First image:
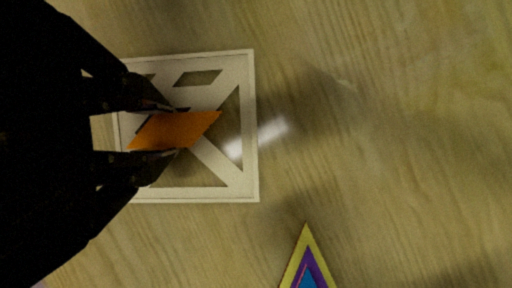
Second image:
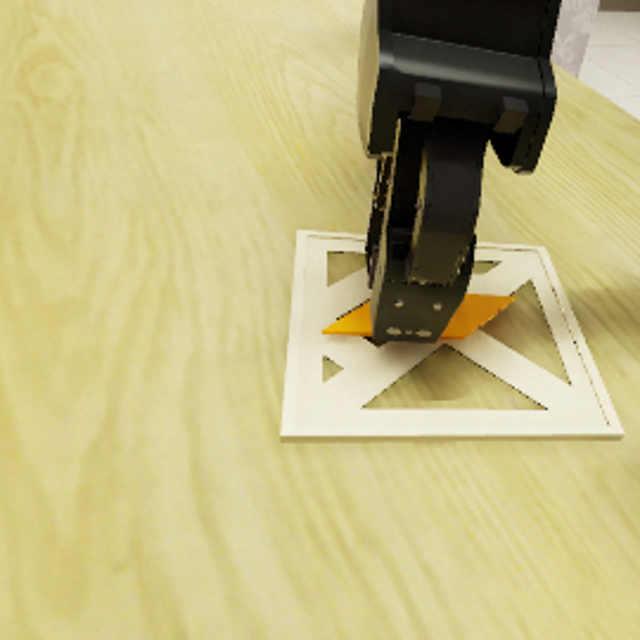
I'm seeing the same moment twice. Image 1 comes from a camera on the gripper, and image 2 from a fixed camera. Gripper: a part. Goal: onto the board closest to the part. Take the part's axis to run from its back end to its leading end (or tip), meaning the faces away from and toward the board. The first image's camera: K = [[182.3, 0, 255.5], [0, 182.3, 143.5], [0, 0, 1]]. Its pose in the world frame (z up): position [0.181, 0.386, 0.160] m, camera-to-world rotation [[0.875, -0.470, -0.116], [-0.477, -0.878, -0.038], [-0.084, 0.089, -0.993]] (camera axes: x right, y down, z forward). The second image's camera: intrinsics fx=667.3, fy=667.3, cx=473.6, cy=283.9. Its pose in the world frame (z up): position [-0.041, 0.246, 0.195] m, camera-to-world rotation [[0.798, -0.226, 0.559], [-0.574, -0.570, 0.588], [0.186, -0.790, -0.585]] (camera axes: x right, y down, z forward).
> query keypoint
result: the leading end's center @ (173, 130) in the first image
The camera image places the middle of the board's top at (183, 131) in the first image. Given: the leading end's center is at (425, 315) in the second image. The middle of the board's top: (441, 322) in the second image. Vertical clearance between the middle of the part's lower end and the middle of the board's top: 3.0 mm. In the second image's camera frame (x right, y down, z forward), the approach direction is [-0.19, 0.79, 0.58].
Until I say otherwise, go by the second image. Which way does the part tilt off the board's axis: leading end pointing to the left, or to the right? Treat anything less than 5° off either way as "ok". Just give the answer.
ok
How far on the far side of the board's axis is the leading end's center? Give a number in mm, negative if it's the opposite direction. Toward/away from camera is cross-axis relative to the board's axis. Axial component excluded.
-1
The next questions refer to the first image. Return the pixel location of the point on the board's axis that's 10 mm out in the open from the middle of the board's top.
(178, 131)
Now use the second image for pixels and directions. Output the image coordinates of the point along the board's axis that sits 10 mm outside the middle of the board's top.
(445, 305)
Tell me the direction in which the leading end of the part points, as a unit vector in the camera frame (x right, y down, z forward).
[-0.19, 0.78, 0.59]
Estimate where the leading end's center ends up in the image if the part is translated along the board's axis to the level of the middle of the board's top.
(424, 320)
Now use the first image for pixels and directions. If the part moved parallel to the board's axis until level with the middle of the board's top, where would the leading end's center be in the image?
(175, 130)
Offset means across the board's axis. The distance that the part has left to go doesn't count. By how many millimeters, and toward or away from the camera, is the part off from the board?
8 mm away from the camera.
